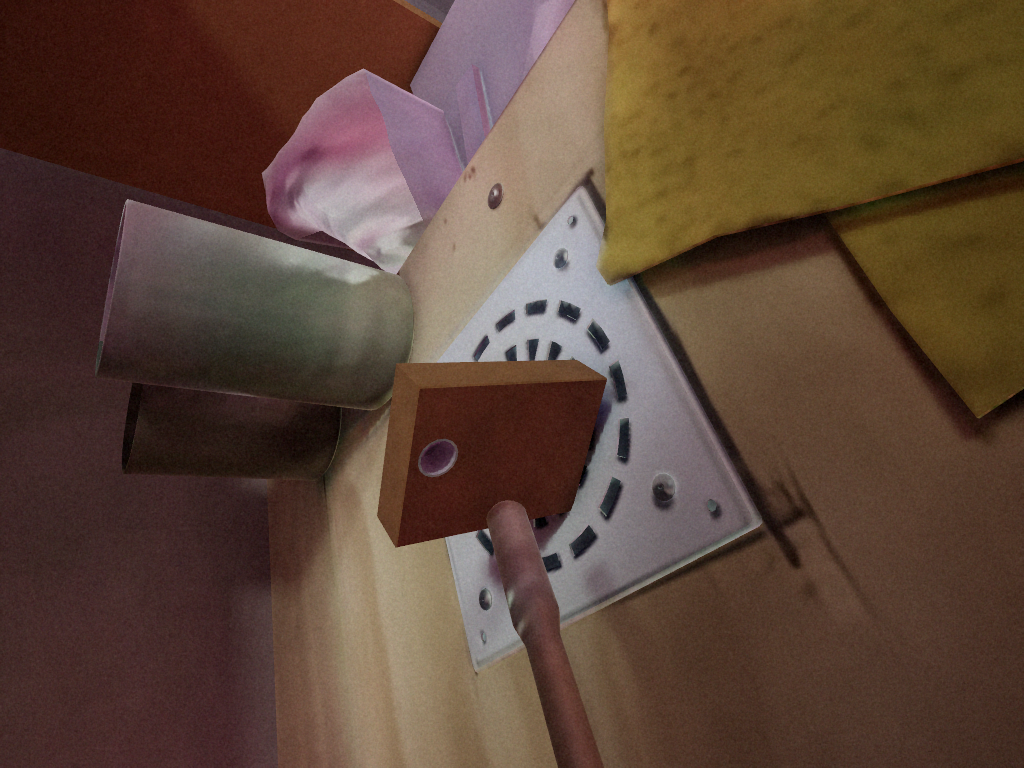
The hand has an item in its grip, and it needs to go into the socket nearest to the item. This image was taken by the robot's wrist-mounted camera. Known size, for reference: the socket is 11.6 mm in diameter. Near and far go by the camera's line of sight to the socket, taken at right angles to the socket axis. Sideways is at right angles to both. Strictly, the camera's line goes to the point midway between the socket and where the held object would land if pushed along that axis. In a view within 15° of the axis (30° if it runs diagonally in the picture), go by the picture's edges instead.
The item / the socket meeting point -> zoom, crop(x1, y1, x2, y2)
crop(310, 340, 610, 640)
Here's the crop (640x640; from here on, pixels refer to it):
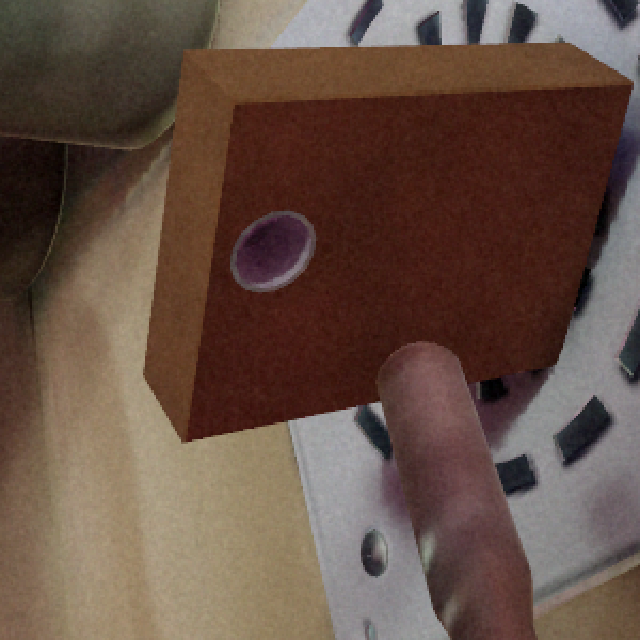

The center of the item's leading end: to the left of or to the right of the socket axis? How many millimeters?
right, 4 mm

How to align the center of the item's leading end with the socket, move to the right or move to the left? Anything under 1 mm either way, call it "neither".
left

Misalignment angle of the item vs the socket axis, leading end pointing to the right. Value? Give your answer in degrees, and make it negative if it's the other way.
18

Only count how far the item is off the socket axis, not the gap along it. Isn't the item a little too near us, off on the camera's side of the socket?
No

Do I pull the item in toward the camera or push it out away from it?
Pull it in toward the camera, 6 mm.
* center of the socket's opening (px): [274, 252]
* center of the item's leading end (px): [417, 371]
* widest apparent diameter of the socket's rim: 83 px
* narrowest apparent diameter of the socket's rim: 62 px
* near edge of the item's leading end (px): [396, 344]
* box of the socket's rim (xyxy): [235, 216, 311, 287]
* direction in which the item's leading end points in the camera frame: [-0.21, -0.50, 0.84]
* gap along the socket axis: 29 mm
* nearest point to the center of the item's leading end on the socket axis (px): [371, 367]
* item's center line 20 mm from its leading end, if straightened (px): [504, 469]
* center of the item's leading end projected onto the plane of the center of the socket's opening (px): [316, 258]
